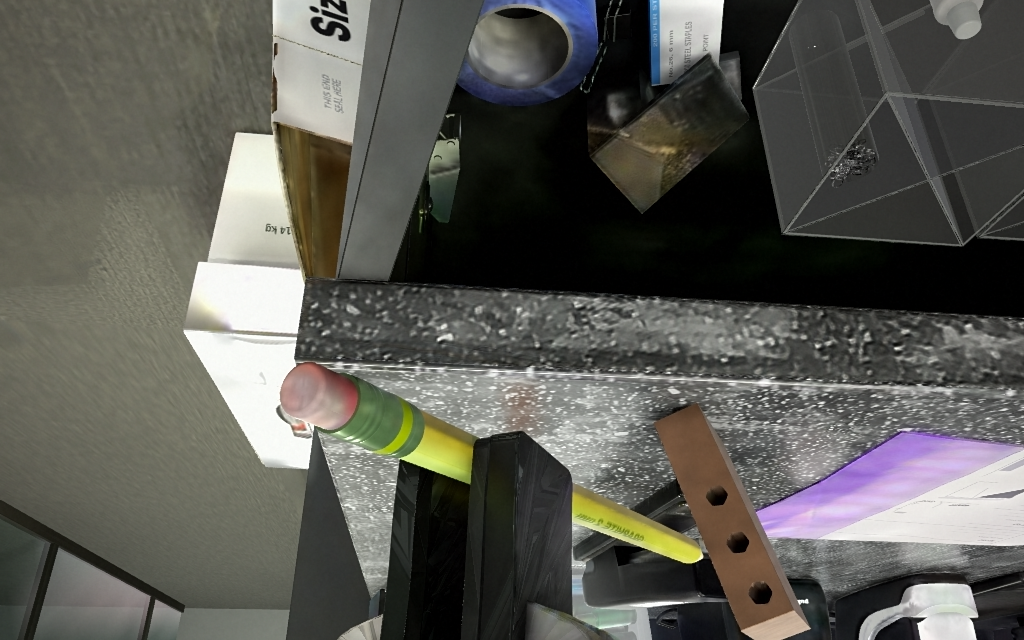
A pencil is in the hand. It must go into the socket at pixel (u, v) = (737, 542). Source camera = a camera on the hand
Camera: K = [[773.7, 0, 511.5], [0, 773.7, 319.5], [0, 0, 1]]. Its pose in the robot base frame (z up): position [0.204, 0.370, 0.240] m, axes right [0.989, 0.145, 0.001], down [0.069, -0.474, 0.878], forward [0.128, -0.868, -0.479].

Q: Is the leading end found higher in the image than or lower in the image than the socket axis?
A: Lower
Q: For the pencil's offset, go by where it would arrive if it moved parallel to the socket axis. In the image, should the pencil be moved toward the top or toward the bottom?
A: Top
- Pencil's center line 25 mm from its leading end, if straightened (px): [684, 540]
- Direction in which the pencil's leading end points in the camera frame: [0.45, 0.36, 0.82]
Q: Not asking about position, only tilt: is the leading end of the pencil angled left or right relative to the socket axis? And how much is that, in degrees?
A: 2° right
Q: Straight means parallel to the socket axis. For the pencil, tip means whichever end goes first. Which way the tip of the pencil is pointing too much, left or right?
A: It points too much to the right.
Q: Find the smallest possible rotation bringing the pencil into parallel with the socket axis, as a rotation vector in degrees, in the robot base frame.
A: [-4, -2, -2]
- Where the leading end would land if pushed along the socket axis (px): [724, 575]
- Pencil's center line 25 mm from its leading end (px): [681, 548]
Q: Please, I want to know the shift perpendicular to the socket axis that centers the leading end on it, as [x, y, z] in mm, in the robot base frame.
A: [5.1, 3.3, -11.0]
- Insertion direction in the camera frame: [0.42, 0.44, 0.80]
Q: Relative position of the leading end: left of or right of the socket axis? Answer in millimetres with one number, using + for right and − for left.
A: -6
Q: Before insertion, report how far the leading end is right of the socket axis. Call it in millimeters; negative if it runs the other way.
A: -6
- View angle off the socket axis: 15°
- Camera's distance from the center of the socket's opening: 29.8 cm
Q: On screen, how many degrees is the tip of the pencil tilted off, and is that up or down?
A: 5°, up
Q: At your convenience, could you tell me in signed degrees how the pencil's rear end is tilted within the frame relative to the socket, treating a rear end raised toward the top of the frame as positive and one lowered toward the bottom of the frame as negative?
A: -5°
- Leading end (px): [703, 557]
